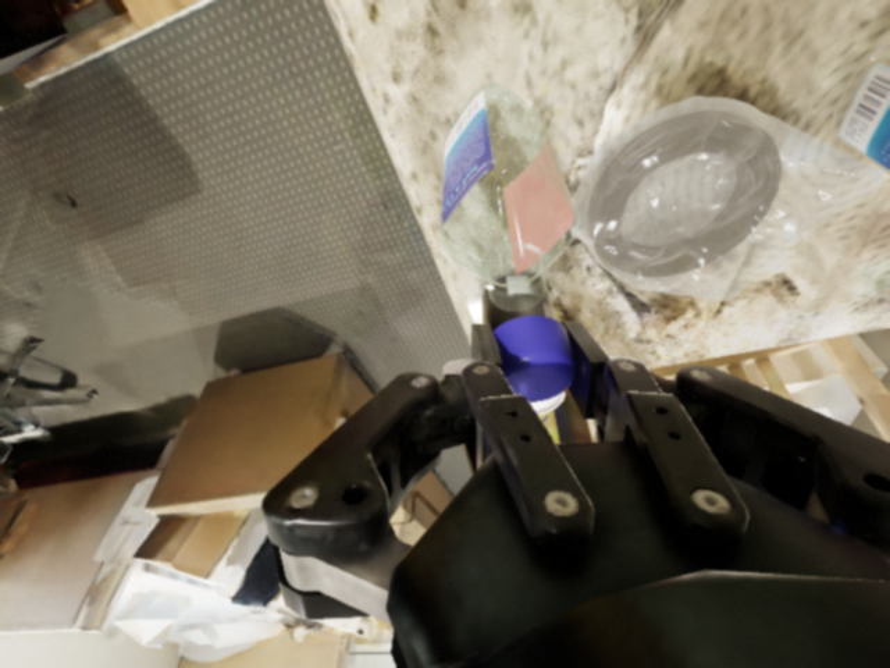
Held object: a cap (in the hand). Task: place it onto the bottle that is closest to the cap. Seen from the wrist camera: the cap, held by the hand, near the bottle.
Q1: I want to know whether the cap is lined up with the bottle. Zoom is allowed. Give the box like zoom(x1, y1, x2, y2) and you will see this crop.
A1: zoom(430, 200, 630, 400)
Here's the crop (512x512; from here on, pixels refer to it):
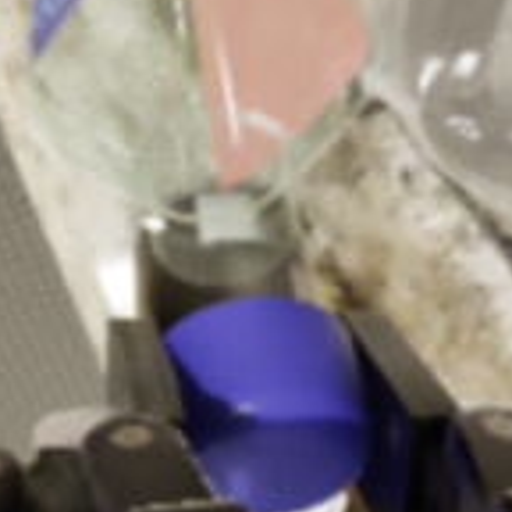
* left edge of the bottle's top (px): (152, 246)

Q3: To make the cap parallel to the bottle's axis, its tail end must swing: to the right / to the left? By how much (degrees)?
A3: left, 1.4 deg
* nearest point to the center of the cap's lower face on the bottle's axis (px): (245, 373)
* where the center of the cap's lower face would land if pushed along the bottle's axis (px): (226, 224)

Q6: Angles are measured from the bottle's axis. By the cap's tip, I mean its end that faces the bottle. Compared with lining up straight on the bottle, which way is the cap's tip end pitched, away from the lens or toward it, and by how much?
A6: Toward the lens, 3.5°
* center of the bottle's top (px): (224, 234)
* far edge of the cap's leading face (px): (256, 422)
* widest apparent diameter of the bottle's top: 149 px
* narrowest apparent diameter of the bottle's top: 110 px
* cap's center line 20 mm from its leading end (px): (268, 475)
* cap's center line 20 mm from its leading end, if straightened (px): (264, 470)
